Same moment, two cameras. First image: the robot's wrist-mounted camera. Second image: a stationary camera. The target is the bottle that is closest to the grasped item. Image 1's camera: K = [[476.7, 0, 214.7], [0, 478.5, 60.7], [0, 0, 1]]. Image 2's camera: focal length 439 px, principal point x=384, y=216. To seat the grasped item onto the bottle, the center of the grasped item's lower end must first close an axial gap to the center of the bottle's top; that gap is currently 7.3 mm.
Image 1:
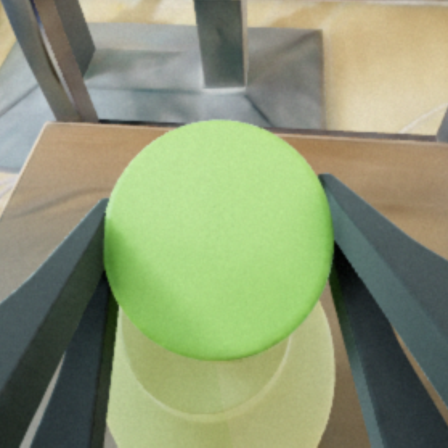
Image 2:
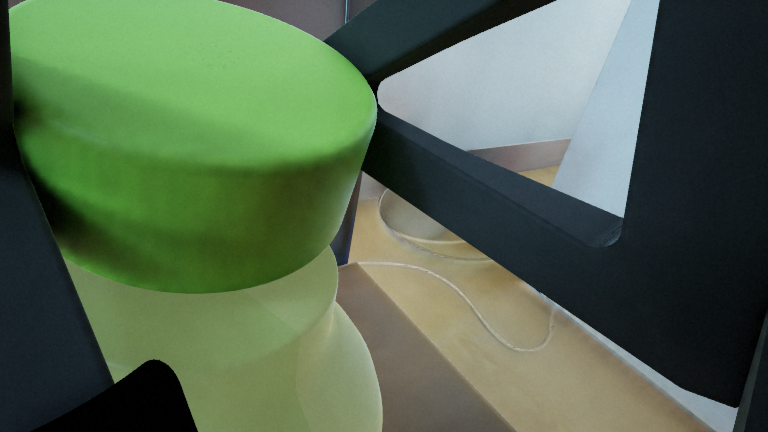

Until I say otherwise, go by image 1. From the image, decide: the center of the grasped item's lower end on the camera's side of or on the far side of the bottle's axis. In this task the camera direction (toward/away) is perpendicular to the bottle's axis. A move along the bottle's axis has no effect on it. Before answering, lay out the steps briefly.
Image 1: bottom at x=221, y=247, bottle at x=204, y=307
Image 2: bottom at x=203, y=181, bottle at x=205, y=261
Let g be the gap along the axis, d the offset away from image 1's camera, and s the offset to the right in image 1
s ≈ 6.9 mm
In image 1 it looks 11.3 mm out along the axis: 0.31 g + 0.95 d - 0.08 s = 11.3
In image 2 it looks 13.4 mm out along the axis: 0.78 g + 0.52 d + 0.34 s = 13.4
Solving: g = 7.5 mm, d = 10.0 mm
=> far side

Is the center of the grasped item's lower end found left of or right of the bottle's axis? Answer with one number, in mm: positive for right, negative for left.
6.9

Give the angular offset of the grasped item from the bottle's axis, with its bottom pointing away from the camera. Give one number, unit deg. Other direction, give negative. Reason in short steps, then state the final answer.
If it were straight, the grasped item would be seen about 23° from end-on
It's seen about 12° from end-on
Its top leans 23 - 12 = 11° towards the camera, so its bottom points away from the camera
=> 11
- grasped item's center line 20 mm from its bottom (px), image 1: x=216, y=225
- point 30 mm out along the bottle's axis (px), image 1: x=191, y=256
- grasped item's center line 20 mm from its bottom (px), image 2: x=211, y=69
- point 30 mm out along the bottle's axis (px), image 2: x=198, y=63
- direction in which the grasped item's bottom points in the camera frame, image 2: [-0.31, 0.73, 0.61]
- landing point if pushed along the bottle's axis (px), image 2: x=204, y=217
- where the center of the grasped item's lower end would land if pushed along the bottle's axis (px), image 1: x=223, y=259

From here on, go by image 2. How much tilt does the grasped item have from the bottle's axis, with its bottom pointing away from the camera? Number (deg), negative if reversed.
10

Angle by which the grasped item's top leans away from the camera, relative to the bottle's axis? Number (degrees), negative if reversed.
-10

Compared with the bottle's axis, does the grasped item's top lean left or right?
right

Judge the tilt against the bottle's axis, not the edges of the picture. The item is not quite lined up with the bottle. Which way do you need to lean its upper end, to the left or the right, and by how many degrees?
To the left, 5°
